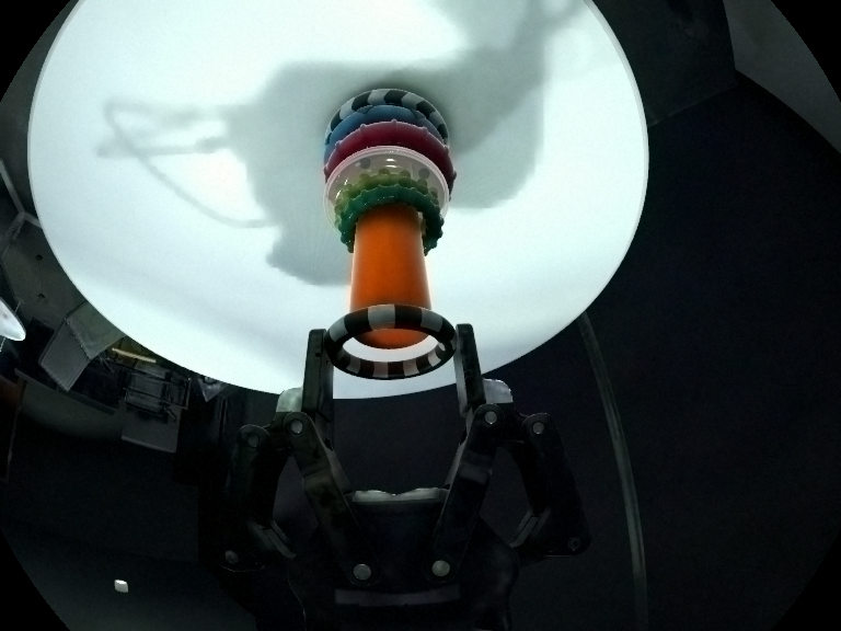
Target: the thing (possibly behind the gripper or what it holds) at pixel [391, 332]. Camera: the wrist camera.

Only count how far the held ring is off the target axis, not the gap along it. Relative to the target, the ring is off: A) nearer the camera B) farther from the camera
A
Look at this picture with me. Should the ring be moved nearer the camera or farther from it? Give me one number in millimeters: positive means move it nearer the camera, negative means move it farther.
-3 mm
